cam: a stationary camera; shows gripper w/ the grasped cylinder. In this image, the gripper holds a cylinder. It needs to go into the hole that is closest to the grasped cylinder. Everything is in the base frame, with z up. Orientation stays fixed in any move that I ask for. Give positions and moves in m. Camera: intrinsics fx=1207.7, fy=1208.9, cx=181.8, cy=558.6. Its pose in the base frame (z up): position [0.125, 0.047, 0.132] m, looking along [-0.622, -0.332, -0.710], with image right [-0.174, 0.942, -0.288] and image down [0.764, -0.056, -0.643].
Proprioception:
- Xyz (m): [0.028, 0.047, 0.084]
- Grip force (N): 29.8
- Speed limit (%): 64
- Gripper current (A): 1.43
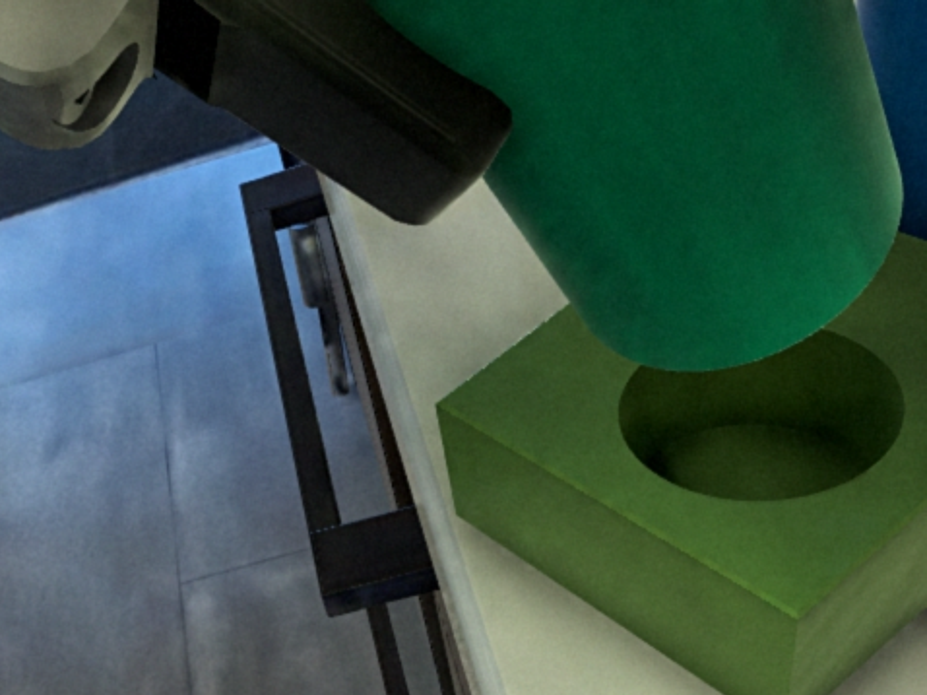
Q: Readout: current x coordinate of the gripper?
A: 0.028 m
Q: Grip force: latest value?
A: 29.8 N
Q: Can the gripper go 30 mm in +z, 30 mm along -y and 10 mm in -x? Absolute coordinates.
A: [0.018, 0.017, 0.114]
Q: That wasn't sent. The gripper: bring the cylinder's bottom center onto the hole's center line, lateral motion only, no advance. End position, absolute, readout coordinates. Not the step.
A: [0.018, 0.052, 0.084]
